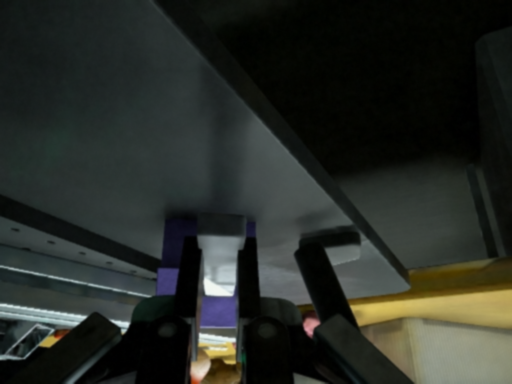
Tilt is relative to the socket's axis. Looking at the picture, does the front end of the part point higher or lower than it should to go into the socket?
lower
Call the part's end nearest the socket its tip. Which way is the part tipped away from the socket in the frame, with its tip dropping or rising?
dropping
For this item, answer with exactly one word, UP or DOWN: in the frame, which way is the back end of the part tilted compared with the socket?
UP
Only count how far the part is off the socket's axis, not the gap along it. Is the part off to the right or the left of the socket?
It's off to the right.
